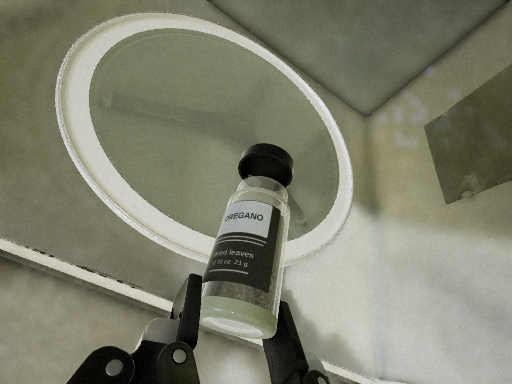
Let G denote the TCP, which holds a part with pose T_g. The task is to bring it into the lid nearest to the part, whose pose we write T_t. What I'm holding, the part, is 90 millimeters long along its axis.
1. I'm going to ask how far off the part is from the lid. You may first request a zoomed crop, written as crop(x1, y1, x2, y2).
crop(130, 74, 440, 384)
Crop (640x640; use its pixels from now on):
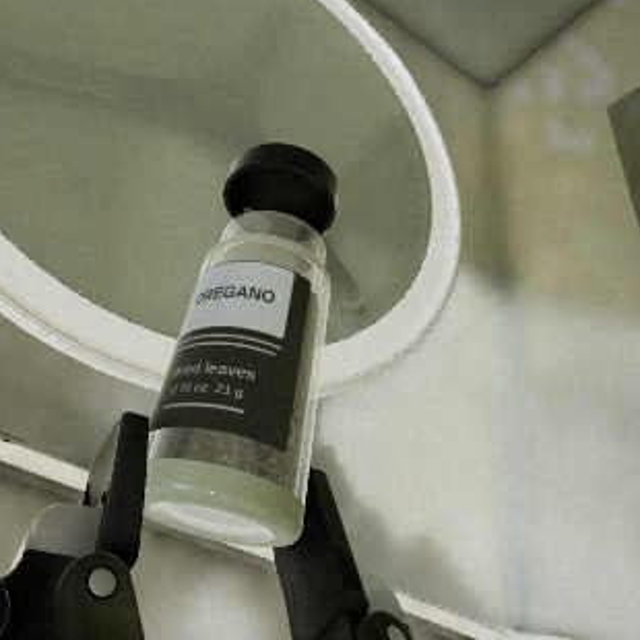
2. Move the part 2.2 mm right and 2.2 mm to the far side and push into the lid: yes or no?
No. That move goes the wrong way. Tilt the part's rear end 2° to the far side, pivoting on its leading end. Shift the part 2.2 mm left and 2.2 mm to the far side. Then slide it straight in.
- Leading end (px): x=273, y=247
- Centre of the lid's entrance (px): x=278, y=206
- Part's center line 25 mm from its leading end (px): x=260, y=305
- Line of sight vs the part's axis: 50°
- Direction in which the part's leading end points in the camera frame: [0.19, -0.74, 0.64]
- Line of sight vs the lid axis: 47°
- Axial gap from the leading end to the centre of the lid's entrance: 22.1 mm
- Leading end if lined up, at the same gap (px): x=266, y=249
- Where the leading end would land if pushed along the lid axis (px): x=284, y=204
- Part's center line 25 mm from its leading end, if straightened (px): x=258, y=306
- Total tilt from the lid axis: 3°
